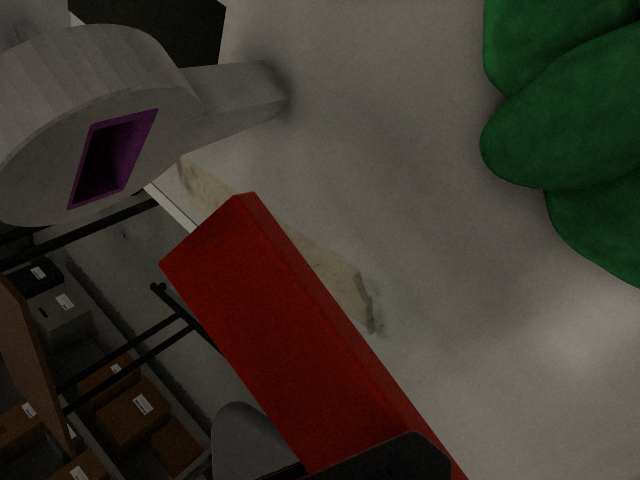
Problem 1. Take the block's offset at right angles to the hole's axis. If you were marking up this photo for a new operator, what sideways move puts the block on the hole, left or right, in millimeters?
Left, 10.1 mm

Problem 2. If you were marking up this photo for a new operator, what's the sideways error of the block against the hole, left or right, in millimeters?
Right, 10.1 mm
